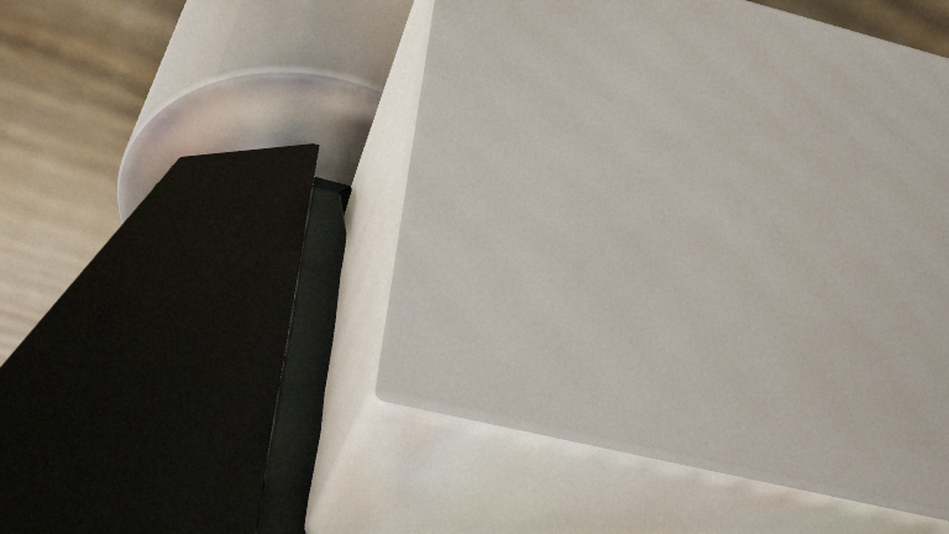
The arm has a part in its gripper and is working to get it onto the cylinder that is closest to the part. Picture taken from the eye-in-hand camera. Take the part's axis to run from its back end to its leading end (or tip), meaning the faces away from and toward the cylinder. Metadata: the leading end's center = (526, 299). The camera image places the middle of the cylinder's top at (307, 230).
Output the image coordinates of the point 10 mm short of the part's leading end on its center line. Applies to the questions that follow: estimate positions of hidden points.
(518, 418)

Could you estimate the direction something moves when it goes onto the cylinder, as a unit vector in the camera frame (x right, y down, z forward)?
[0.03, -0.69, 0.72]

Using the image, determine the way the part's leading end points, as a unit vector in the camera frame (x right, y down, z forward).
[0.08, -0.79, 0.60]

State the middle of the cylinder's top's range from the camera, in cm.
8.7 cm

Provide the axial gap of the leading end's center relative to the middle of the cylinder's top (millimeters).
5

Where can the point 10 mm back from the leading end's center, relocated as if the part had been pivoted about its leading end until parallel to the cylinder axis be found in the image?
(526, 405)

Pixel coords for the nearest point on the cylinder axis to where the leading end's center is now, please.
(297, 279)

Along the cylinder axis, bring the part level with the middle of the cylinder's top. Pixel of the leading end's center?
(526, 250)

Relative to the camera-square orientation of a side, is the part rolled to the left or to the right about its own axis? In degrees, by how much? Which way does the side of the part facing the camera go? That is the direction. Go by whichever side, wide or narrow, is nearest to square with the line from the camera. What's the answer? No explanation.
17 degrees right

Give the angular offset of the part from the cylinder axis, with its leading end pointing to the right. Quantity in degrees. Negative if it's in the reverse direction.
2

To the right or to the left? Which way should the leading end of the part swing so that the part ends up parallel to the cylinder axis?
left

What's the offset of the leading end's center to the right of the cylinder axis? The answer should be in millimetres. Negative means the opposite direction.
17

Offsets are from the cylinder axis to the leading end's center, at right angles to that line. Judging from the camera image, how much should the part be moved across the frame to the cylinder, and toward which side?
17 mm toward the left

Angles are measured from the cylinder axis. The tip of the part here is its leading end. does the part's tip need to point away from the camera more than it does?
yes

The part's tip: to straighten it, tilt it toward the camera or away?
Away, by 9°.
